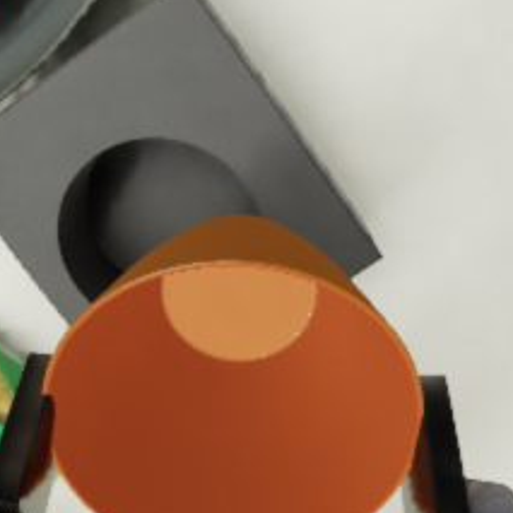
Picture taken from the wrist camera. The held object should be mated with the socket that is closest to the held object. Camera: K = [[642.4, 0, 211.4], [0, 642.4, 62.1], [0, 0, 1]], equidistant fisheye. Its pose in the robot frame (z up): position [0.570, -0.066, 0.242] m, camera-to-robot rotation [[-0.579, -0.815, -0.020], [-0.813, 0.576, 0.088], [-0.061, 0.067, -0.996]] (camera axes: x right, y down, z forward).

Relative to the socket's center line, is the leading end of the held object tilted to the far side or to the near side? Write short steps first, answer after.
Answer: Leading end at [239, 291]
50 mm back along its center line: [235, 368]
If it were straight, that would be at [234, 374]
The difference has a component of 5.2 px to the near side
At about 3.46 px/mm, that's 5.2 / 3.46 = 1.5 mm
Its tail end leans asin(1.5 / 50) = 2° that way, so its leading end points to the far side
Answer: Far side
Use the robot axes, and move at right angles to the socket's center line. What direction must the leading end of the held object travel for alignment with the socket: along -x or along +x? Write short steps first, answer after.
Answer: Move right ≈ -28.7 mm, along [-0.73, -0.68, 0.00]
Move to the far side ≈ -6.4 mm, along [-0.68, 0.73, 0.00]
x: -28.7 × -0.73 + -6.4 × -0.68 = 25.3 mm
Answer: +x
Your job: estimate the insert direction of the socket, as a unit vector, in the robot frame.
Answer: [0.00, 0.00, -1.00]
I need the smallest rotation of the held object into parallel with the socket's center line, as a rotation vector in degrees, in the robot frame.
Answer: [-1, -1, 0]
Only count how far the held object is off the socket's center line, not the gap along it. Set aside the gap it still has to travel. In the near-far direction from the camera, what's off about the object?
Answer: It's too far from the camera.
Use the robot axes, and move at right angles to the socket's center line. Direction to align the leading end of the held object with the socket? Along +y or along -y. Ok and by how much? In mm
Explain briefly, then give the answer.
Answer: Move right ≈ -28.7 mm, along [-0.73, -0.68, 0.00]
Move to the far side ≈ -6.4 mm, along [-0.68, 0.73, 0.00]
y: -28.7 × -0.68 + -6.4 × 0.73 = 14.8 mm
Answer: 14.8 mm +y
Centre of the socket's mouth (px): [158, 240]
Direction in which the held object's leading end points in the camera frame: [0.06, -0.04, 1.00]
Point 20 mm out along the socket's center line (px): [149, 263]
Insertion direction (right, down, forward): [0.06, -0.07, 1.00]
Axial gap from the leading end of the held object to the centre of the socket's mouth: 12.1 mm
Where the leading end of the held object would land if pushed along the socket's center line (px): [240, 276]
